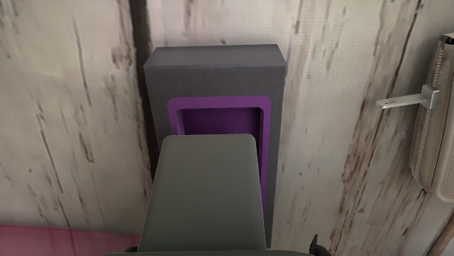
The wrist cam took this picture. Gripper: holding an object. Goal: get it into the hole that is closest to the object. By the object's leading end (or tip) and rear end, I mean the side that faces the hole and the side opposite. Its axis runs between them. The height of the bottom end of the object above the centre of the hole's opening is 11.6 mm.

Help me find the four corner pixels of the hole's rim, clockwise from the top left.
[174, 108], [264, 106], [259, 223], [190, 224]
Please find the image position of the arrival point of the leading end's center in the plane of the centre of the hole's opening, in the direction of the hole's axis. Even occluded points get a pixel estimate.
[215, 170]
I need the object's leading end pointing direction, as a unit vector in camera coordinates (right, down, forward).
[0.00, -0.67, 0.74]
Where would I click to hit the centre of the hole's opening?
[222, 173]
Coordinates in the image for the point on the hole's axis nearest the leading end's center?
[221, 190]
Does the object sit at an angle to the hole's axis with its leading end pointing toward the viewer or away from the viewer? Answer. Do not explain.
Toward
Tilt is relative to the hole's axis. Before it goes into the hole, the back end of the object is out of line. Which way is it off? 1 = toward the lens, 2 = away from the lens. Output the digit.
2
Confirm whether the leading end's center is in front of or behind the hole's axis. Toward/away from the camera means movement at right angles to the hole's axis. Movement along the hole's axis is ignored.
In front
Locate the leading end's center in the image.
[214, 187]
